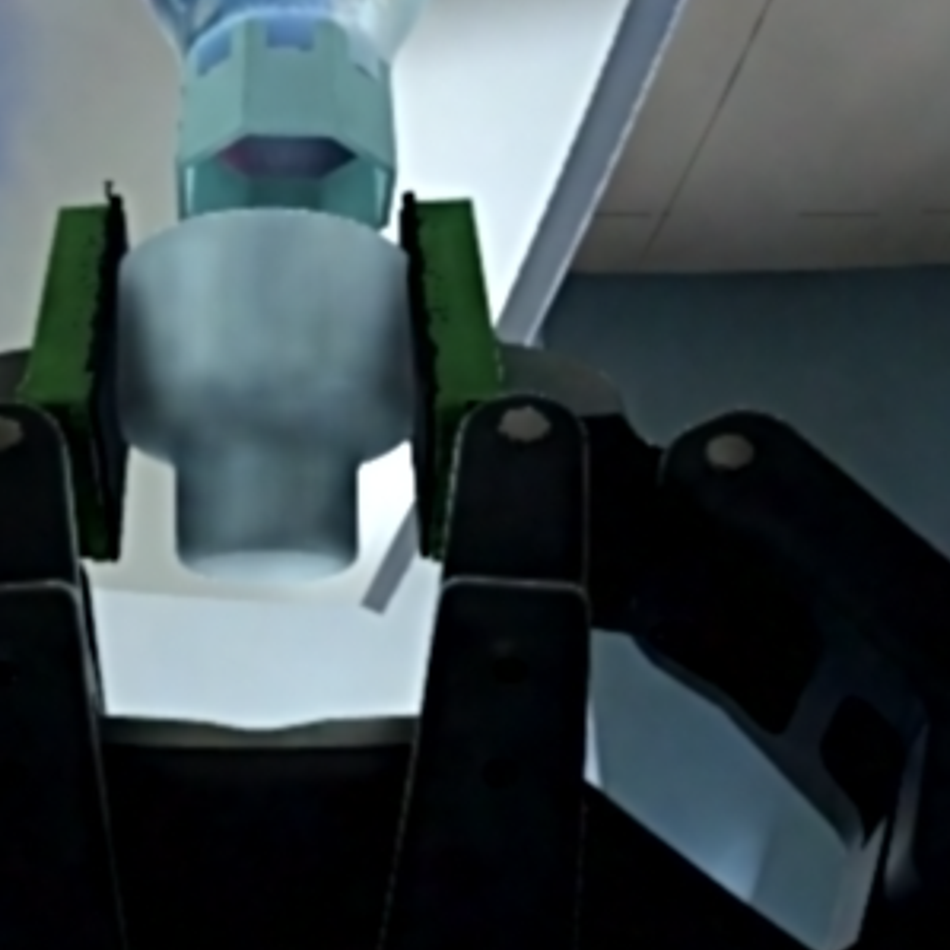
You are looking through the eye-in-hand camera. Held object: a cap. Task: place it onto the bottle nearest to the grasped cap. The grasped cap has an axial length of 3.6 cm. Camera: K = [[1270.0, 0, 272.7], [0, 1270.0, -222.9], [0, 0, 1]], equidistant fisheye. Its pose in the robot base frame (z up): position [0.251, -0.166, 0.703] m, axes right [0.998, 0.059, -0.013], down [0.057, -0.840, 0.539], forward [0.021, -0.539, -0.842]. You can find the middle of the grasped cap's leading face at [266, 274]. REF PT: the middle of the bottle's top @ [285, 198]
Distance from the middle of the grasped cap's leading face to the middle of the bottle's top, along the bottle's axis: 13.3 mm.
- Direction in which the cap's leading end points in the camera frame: [-0.01, -0.66, 0.75]
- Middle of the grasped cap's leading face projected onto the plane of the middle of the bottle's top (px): [268, 188]
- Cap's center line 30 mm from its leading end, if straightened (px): [261, 503]

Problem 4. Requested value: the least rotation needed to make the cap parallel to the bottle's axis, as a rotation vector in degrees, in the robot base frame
[-8, -2, 0]

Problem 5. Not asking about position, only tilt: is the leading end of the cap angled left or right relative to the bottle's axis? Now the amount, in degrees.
Left, 1°

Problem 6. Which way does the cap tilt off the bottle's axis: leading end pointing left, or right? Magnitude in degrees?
Left, 1°

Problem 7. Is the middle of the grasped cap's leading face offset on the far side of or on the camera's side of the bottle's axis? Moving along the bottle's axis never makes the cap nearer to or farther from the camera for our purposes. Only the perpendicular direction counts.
Camera's side

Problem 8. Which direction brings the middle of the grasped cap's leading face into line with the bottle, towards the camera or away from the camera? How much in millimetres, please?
Away, 2.0 mm

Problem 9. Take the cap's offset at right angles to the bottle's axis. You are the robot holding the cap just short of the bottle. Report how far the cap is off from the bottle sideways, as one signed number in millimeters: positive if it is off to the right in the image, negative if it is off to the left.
-2.1 mm

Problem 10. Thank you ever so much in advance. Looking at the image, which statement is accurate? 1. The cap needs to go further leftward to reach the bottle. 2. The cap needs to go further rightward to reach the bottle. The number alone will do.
2

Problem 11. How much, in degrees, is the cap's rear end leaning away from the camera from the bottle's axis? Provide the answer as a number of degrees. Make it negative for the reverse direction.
8

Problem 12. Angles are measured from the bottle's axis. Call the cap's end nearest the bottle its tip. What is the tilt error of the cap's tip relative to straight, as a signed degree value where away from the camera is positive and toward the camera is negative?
-8°
